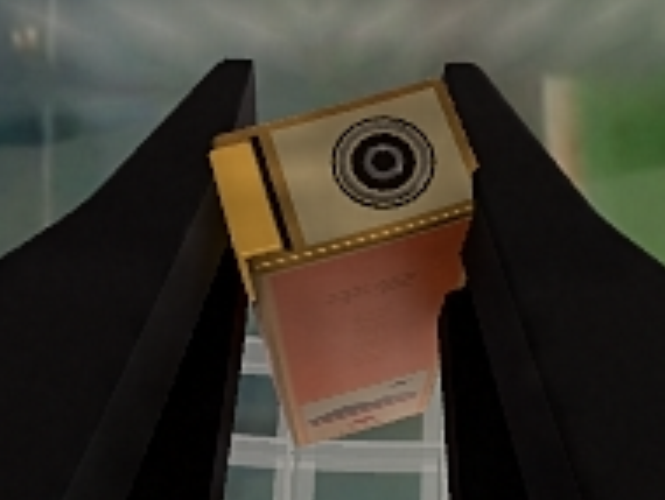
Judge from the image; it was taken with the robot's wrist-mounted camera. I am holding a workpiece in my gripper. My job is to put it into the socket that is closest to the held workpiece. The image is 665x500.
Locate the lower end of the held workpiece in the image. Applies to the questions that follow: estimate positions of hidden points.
[348, 391]
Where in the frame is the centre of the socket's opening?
[369, 394]
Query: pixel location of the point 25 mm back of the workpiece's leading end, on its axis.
[349, 349]
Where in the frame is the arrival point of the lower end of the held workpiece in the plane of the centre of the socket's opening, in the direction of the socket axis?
[348, 392]
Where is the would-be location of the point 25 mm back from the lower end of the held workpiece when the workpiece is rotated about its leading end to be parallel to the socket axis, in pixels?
[345, 344]
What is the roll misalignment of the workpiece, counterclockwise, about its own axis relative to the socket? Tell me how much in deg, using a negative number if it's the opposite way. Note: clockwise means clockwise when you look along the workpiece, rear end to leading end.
19
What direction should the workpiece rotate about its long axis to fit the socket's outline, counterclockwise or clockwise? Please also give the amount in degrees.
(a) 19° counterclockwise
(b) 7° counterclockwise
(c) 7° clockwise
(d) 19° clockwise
d
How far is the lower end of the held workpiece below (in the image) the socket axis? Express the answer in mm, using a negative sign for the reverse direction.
-0.3
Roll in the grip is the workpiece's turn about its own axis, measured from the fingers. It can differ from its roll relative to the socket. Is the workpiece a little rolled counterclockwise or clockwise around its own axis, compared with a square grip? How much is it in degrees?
19° counterclockwise
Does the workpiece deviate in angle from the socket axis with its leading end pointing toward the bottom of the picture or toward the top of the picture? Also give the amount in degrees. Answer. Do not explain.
1° up
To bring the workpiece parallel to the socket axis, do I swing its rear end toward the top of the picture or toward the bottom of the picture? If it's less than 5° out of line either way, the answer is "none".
none
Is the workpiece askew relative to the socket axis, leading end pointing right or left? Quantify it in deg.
1° left
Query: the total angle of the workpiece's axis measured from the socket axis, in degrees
2
